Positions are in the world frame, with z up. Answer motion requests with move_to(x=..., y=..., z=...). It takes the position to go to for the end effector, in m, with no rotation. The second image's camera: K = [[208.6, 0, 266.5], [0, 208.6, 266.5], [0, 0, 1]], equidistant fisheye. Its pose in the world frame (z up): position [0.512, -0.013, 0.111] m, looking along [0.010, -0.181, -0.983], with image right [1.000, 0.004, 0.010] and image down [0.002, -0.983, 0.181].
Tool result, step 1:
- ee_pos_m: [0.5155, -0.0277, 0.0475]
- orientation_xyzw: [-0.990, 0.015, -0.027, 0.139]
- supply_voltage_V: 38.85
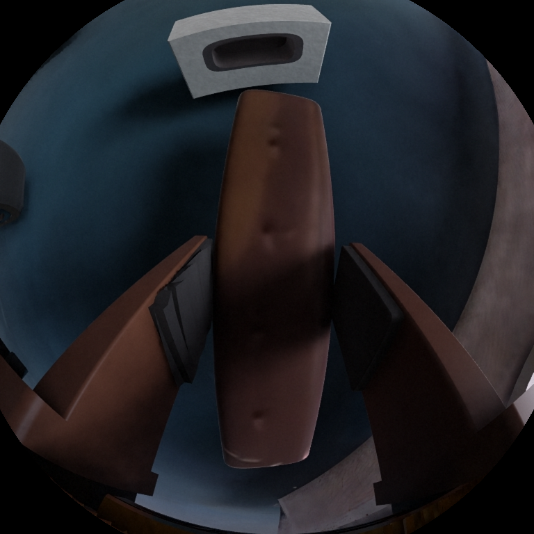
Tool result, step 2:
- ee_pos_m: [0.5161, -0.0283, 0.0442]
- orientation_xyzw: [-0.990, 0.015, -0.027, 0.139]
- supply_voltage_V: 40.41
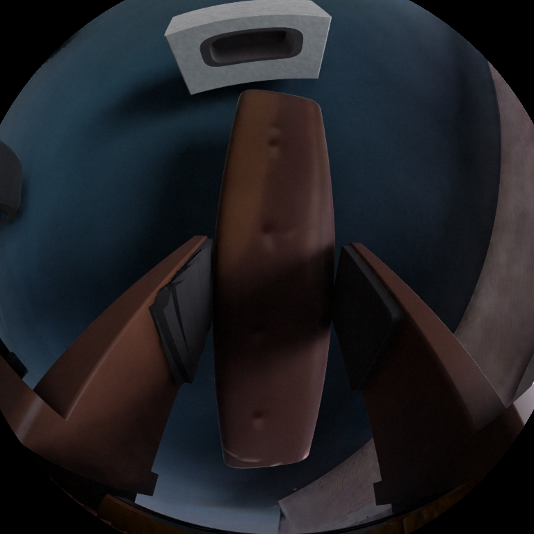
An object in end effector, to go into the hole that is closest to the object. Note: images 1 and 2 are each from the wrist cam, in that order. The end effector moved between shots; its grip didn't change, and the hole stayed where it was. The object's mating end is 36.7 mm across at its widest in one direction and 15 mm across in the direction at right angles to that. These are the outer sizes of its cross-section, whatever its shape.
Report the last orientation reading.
[-0.990, 0.015, -0.027, 0.139]
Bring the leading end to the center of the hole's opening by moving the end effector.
move_to(x=0.5039, y=-0.0006, z=0.0550)
